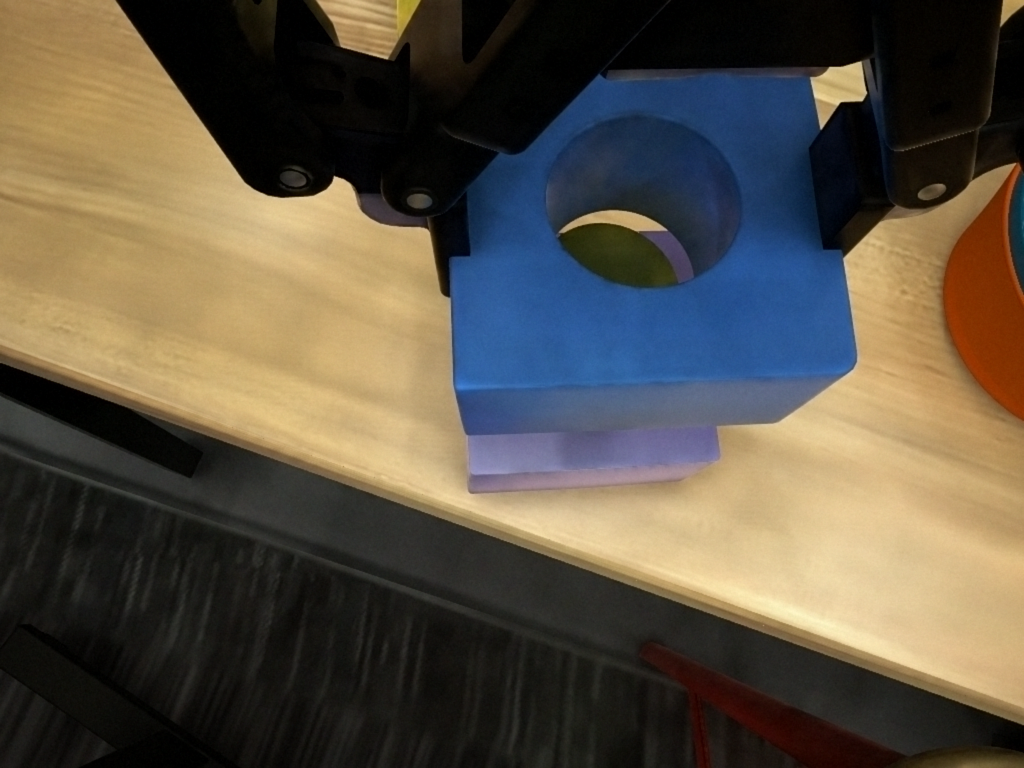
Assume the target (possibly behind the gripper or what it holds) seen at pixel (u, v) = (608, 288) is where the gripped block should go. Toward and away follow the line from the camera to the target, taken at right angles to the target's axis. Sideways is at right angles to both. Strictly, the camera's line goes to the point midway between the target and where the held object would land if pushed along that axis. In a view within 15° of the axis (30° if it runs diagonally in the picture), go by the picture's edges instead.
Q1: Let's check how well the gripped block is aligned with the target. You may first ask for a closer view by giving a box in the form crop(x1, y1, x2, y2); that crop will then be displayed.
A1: crop(330, 0, 890, 560)
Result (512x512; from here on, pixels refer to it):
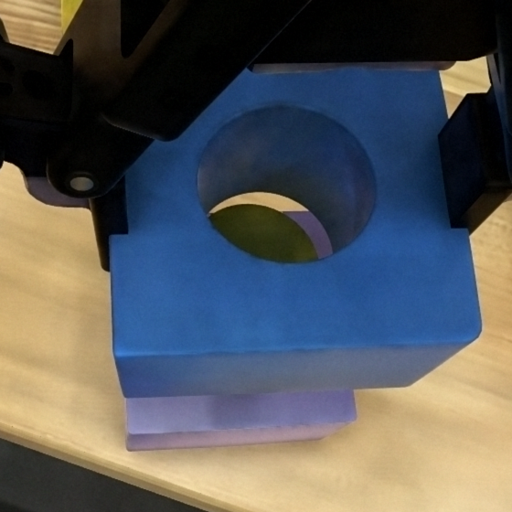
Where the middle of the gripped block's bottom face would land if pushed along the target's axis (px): (253, 268)
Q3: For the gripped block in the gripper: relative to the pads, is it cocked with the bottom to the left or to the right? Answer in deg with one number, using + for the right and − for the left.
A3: +1
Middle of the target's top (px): (255, 263)
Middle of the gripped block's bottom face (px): (260, 255)
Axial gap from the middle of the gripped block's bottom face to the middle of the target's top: 9 mm
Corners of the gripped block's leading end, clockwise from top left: (116, 137), (381, 129), (421, 387), (122, 399)
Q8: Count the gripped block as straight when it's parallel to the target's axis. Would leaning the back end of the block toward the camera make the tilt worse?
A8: Yes
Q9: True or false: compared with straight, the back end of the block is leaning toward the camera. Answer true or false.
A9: true
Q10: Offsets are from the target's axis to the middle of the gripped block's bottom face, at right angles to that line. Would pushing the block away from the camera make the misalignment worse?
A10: No
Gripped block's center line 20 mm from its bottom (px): (272, 220)
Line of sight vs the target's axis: 27°
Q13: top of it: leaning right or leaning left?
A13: left
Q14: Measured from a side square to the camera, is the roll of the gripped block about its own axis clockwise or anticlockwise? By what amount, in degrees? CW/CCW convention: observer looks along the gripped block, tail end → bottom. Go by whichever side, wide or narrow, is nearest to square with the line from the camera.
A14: Anticlockwise, 22°
